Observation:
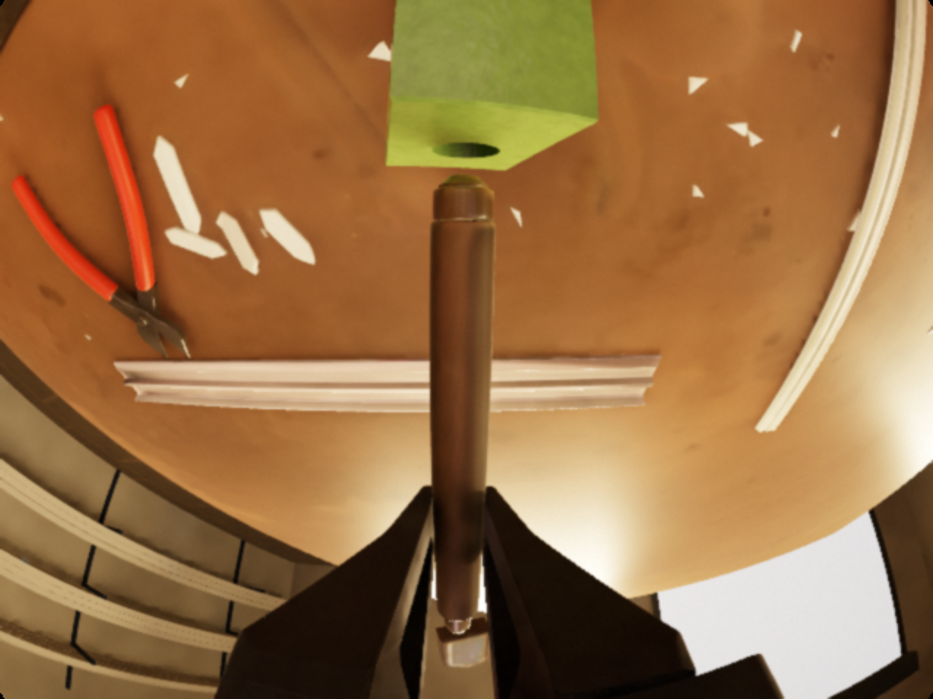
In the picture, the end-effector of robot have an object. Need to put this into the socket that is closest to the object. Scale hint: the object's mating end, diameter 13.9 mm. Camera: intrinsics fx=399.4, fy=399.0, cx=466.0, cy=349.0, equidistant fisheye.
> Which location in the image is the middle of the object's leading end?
(463, 176)
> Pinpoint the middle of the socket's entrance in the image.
(465, 150)
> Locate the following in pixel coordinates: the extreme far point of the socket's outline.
(465, 158)
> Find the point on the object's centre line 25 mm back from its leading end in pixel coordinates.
(461, 289)
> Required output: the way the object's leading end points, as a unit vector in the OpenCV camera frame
[0.02, -0.96, -0.28]
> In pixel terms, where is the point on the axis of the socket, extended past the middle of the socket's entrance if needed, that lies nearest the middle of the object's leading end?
(465, 179)
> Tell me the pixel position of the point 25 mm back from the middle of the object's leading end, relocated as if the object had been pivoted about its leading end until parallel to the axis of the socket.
(462, 289)
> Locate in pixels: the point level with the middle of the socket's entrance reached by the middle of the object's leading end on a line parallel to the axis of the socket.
(464, 146)
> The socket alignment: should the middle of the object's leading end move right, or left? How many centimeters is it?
0.0 cm
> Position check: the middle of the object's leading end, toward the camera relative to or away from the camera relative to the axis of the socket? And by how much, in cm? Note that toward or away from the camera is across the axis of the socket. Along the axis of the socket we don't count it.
0.5 cm toward
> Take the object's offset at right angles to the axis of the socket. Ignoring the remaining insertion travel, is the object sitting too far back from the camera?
No.
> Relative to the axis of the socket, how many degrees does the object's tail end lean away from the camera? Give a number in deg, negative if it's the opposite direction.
+1
